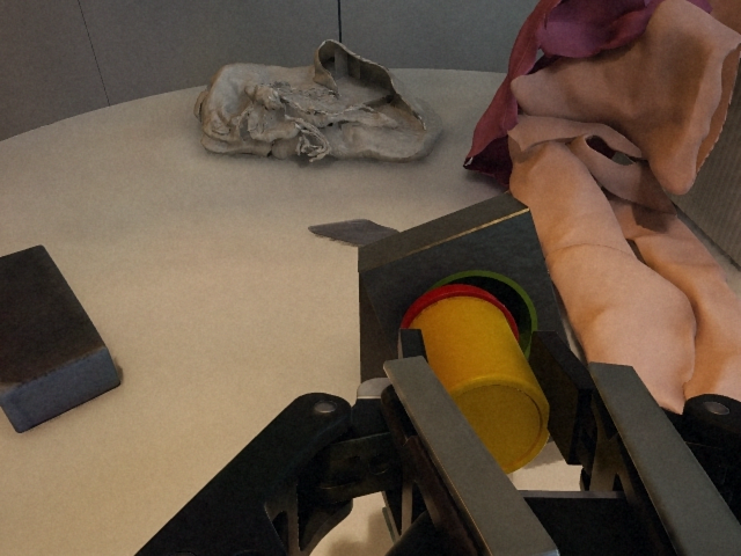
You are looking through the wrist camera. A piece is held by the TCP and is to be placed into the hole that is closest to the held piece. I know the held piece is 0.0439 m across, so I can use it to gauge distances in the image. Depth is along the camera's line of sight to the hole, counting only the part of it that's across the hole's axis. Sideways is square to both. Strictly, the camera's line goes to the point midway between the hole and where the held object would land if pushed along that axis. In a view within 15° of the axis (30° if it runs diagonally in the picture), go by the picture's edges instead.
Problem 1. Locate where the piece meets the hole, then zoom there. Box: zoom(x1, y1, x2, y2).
zoom(350, 200, 630, 480)
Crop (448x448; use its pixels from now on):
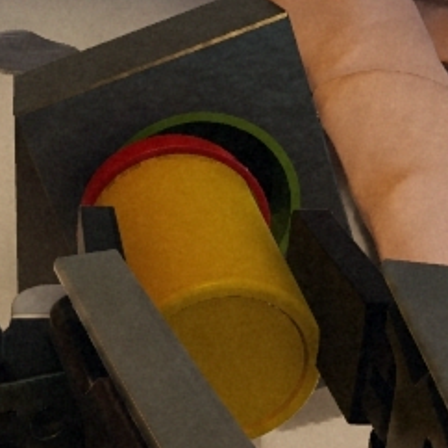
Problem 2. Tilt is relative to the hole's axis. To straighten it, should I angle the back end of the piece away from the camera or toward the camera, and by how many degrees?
Toward the camera, 3.6 degrees
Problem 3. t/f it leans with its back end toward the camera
false
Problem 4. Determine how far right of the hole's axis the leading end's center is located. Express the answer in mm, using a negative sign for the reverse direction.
-6.8
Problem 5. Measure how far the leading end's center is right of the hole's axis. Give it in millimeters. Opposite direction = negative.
-6.8
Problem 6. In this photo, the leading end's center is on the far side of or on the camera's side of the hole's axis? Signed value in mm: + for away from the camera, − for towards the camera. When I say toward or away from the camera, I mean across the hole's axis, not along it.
-3.1
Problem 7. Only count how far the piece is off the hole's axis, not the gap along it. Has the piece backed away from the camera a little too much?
No
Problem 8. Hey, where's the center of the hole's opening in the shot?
[196, 211]
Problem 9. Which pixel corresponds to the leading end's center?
[166, 214]
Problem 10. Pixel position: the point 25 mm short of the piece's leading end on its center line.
[187, 271]
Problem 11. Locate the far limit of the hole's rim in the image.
[229, 288]
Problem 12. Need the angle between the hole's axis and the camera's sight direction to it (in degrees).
27.0
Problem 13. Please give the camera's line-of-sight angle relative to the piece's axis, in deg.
30.1
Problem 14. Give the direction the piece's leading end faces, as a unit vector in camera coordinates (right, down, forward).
[-0.03, -0.38, 0.92]
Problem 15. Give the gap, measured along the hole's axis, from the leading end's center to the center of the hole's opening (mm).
1.9
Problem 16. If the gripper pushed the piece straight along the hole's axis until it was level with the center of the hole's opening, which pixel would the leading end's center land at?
[165, 211]
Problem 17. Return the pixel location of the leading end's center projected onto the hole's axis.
[198, 214]
